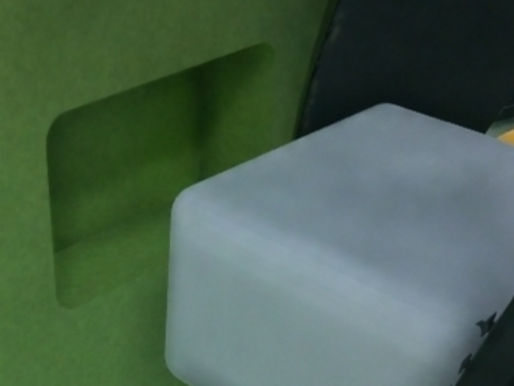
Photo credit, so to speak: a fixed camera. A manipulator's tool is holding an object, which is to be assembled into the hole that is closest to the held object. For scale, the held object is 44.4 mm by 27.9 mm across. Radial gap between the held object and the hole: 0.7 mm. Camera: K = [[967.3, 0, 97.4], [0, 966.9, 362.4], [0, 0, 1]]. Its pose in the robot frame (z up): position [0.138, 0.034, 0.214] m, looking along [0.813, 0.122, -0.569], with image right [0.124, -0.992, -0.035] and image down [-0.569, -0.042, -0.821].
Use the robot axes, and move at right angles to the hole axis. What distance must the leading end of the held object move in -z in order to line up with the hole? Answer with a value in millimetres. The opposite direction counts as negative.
-3.7
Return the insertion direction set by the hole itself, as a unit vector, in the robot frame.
[0.65, 0.76, 0.00]
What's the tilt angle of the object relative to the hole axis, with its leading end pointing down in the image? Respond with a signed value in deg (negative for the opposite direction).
-2
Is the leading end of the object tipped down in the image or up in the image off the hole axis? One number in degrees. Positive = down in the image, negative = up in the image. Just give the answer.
-2
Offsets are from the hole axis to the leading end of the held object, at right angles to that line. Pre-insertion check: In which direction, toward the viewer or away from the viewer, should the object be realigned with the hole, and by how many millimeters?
Toward the viewer, 3.4 mm
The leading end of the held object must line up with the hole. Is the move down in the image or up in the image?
Up
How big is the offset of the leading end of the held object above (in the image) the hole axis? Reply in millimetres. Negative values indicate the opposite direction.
-2.2
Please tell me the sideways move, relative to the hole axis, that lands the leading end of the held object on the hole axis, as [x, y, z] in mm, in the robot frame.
[-1.3, 1.1, 3.7]
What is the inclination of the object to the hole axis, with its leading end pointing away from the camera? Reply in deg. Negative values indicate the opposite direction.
-1
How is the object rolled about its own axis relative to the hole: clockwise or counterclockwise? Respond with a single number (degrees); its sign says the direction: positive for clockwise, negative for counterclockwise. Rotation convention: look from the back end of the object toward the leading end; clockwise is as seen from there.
0
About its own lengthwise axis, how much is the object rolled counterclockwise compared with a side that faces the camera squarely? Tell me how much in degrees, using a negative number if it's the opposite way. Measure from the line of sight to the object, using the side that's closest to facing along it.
34
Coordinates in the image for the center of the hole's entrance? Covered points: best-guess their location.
(170, 173)
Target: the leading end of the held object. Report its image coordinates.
(269, 229)
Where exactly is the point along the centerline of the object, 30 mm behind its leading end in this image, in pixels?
(463, 318)
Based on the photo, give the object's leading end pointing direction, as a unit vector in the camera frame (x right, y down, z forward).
[-0.67, -0.44, 0.60]
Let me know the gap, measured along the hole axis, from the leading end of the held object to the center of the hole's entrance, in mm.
17.4 mm
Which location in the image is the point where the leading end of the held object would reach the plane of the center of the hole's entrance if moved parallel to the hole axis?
(178, 192)
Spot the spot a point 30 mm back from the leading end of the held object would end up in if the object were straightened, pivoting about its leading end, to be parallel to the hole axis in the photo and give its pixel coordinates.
(466, 308)
